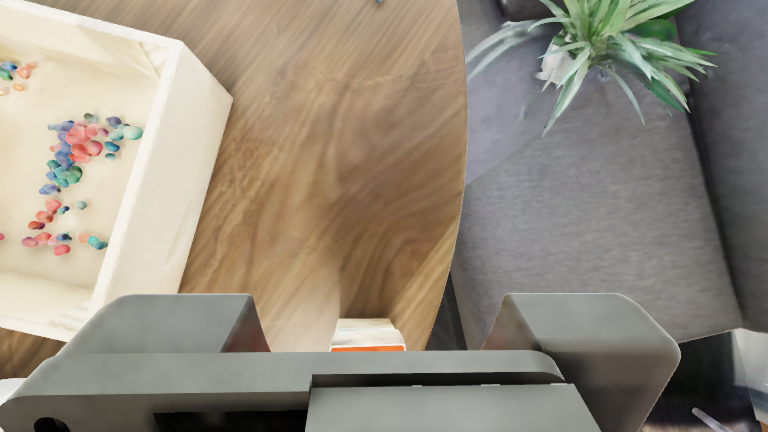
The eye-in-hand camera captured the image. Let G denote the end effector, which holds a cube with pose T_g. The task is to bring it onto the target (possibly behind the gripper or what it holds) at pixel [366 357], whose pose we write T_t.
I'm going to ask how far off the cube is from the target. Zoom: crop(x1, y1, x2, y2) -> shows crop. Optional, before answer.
crop(300, 280, 440, 420)
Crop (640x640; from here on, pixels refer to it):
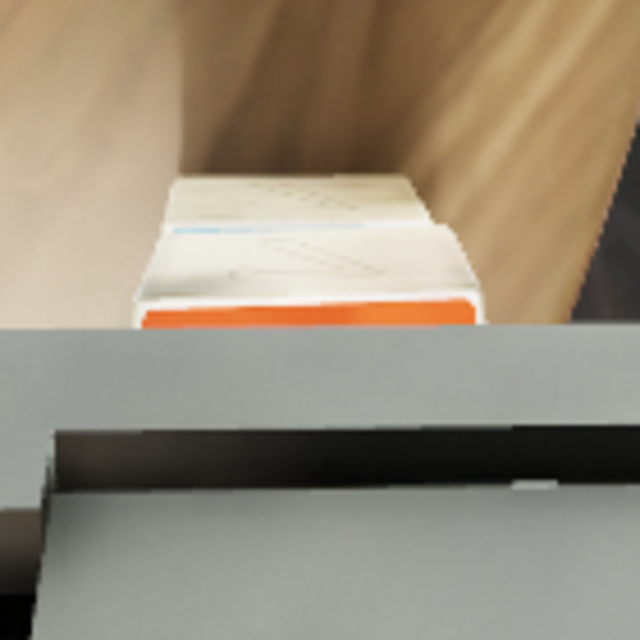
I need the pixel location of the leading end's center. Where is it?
(309, 380)
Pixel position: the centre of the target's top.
(302, 356)
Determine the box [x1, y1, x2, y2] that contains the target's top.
[169, 222, 436, 492]
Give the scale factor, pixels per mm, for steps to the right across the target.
9.2
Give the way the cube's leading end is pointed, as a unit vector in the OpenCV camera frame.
[-0.05, 0.08, 1.00]
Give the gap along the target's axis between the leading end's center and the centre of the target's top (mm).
14 mm
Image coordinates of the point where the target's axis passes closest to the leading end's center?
(303, 401)
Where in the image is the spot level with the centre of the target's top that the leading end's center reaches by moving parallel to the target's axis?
(307, 336)
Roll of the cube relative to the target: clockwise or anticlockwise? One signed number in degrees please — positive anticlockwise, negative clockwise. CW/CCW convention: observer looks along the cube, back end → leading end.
1
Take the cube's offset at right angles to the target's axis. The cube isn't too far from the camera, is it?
No, it isn't.
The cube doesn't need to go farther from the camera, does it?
Yes, it does.
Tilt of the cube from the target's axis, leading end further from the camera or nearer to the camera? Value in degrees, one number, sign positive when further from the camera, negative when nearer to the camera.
0
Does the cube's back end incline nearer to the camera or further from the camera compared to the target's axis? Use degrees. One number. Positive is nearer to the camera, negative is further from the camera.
0
